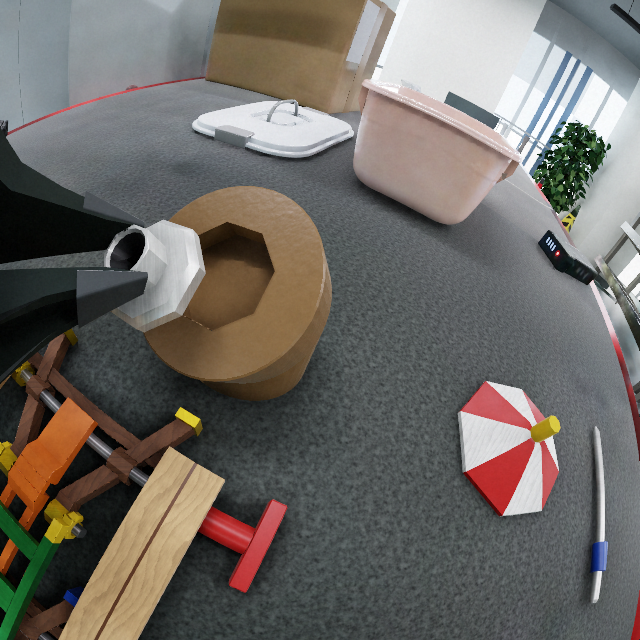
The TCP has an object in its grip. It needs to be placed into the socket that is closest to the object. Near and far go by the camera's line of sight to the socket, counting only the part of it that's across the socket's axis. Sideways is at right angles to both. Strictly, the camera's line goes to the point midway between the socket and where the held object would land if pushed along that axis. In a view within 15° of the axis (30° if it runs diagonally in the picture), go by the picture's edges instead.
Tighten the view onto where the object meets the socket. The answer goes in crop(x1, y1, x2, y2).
crop(110, 140, 420, 450)
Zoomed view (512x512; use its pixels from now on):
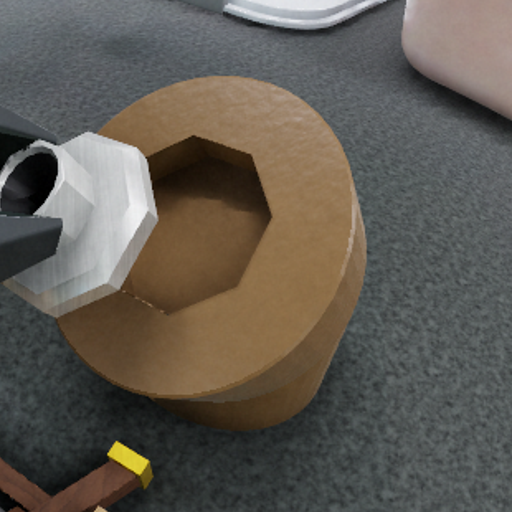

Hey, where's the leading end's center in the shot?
(76, 224)

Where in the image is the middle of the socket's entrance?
(179, 219)

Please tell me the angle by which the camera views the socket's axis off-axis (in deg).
33°

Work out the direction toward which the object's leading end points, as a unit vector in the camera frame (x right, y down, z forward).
[0.10, 0.29, 0.95]

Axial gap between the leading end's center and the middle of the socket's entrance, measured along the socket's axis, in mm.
20.6 mm

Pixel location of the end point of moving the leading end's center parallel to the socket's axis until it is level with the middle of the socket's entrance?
(115, 248)

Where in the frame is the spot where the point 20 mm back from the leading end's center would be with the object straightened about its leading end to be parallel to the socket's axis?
(29, 195)

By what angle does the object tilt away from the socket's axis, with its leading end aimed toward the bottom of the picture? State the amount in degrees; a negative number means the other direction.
+4

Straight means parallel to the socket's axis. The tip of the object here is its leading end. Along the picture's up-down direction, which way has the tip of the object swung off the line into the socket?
Downward

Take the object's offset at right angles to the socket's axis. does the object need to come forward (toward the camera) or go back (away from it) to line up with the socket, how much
forward, 12.9 mm

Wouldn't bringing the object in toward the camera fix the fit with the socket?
Yes

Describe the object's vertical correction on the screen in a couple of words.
Move it up

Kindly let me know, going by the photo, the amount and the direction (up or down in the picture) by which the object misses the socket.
Down, 17.5 mm
